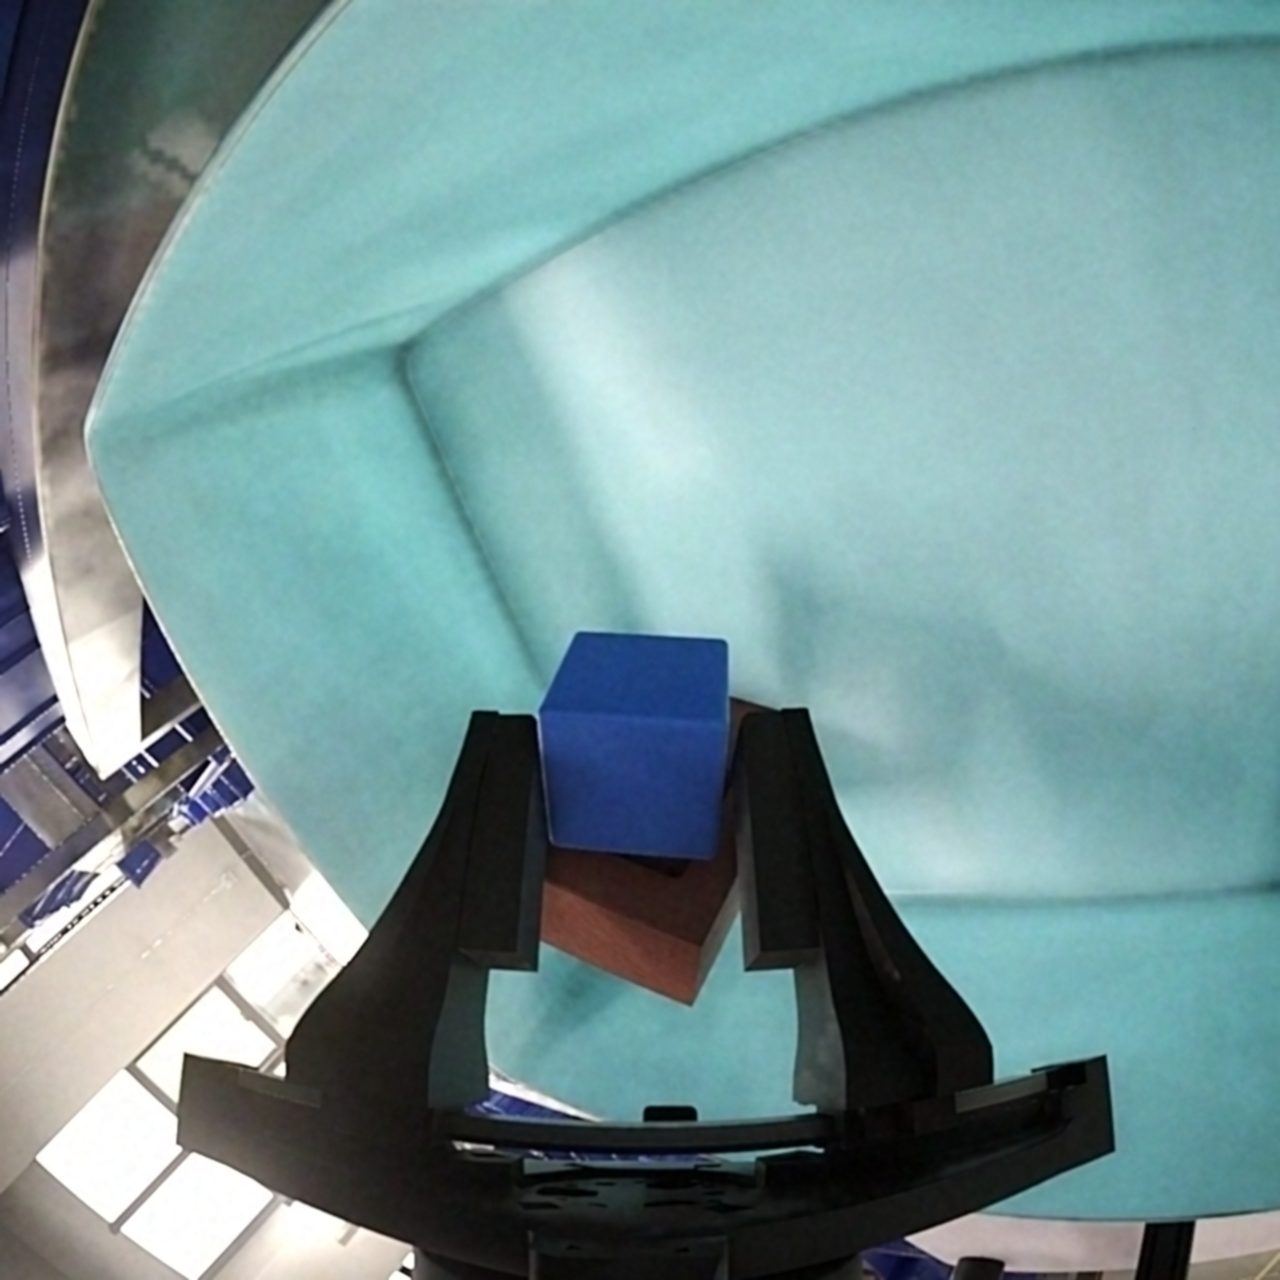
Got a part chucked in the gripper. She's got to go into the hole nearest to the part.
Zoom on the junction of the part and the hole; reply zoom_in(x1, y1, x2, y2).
zoom_in(400, 550, 920, 1070)
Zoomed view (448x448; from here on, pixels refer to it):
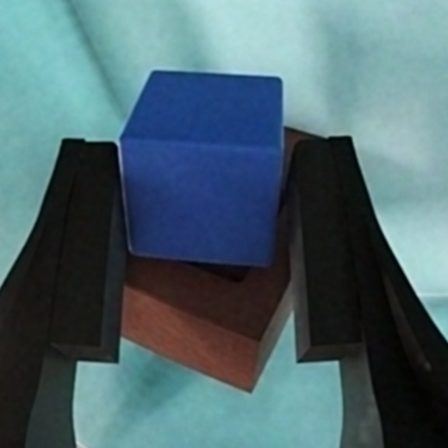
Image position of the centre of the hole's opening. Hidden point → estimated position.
(207, 213)
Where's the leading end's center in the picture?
(207, 218)
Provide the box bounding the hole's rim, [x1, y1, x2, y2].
[115, 155, 291, 284]
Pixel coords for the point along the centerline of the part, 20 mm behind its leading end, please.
(208, 154)
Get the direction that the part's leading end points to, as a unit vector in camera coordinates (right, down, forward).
[0.00, 0.90, 0.44]
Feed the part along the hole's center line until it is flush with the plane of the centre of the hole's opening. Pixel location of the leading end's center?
(207, 241)
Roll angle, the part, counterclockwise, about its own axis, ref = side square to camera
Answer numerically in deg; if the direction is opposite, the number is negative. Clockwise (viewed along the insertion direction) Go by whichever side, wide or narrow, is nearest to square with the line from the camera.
-7
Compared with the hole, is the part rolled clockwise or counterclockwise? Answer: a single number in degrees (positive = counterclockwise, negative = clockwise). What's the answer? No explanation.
19
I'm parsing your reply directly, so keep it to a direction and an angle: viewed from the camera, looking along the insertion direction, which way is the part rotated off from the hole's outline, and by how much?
counterclockwise 19°
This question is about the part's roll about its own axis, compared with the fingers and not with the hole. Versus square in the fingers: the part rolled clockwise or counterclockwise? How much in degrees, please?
6° clockwise
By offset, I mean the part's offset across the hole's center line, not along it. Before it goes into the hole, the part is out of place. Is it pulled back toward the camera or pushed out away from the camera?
Pulled back
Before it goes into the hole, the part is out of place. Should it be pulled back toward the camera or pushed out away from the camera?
Pushed out
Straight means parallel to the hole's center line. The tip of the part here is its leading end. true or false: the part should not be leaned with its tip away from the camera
false
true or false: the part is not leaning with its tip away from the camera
true
